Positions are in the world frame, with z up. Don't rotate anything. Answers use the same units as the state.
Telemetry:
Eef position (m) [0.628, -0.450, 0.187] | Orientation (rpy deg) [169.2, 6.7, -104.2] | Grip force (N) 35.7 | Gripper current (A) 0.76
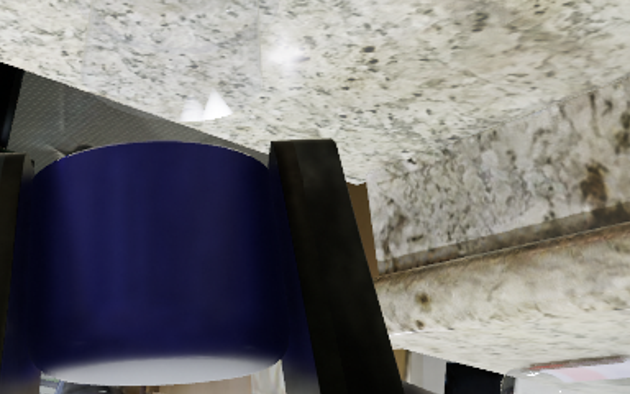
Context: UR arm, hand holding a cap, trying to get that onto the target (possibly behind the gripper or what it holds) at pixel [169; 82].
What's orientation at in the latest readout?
[169.2, 6.7, -104.2]
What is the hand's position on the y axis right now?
-0.450 m
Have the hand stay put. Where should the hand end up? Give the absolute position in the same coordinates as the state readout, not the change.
[0.628, -0.450, 0.187]
